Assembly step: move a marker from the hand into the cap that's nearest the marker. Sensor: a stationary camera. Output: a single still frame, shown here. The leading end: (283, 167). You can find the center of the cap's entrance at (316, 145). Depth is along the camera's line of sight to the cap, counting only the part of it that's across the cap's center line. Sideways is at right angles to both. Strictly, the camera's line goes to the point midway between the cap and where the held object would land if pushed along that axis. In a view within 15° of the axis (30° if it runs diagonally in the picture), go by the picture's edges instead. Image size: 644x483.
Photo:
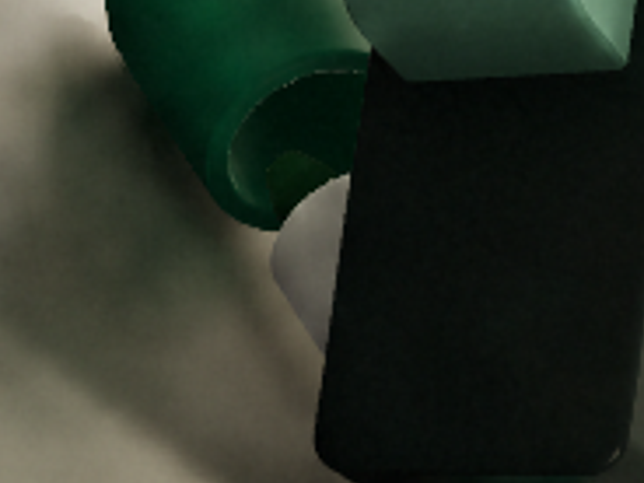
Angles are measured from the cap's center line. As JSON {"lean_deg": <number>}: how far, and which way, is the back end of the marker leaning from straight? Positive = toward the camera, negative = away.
{"lean_deg": -12}

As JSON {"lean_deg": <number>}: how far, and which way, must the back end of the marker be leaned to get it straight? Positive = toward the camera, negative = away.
{"lean_deg": 12}

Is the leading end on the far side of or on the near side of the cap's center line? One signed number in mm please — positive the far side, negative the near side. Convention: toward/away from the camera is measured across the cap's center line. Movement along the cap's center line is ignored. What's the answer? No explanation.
-2.9

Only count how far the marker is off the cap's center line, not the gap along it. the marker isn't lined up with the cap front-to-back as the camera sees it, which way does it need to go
back, away from the camera

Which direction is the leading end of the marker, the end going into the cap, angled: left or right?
left

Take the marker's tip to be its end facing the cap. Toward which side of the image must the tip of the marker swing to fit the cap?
Right

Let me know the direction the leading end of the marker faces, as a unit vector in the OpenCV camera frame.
[-0.55, -0.62, 0.55]

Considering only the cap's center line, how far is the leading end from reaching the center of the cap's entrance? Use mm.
3.5 mm

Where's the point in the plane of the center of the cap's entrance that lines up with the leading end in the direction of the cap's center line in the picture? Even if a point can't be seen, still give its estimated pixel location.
(266, 140)

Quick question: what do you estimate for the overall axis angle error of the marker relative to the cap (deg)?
14°
